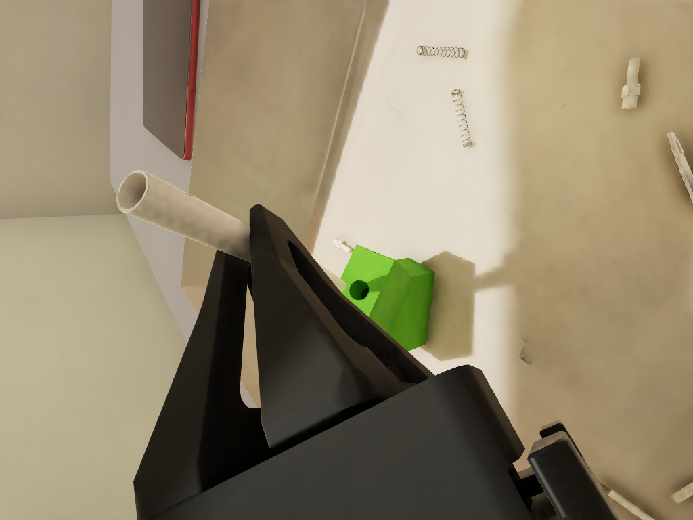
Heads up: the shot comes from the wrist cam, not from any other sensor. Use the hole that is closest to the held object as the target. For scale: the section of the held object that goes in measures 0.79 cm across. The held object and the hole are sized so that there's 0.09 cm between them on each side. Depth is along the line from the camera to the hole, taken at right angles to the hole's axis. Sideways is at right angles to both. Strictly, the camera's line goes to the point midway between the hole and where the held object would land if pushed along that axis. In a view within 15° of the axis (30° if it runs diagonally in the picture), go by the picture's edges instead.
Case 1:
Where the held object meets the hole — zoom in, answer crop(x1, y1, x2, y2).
crop(310, 230, 410, 330)
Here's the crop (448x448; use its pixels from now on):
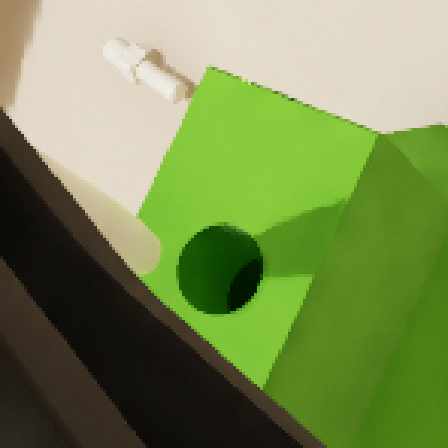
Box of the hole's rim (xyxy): [176, 223, 263, 315]

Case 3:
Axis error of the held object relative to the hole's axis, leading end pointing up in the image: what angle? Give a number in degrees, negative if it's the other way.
2

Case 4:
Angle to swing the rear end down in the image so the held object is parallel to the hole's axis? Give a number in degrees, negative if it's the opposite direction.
-2

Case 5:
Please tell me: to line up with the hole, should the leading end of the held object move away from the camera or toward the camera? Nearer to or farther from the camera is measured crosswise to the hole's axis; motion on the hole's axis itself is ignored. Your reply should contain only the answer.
Toward

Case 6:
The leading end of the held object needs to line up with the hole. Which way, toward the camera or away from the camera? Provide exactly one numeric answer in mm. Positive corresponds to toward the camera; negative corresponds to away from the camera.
3.9
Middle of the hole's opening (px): (219, 269)
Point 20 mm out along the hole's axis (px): (147, 226)

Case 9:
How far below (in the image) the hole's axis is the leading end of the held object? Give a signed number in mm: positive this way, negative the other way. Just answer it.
2.6
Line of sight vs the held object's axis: 28°
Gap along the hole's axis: 9.8 mm
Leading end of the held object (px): (142, 253)
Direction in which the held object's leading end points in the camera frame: [0.42, 0.26, 0.87]
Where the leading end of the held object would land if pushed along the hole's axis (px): (178, 273)
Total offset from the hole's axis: 4.6 mm
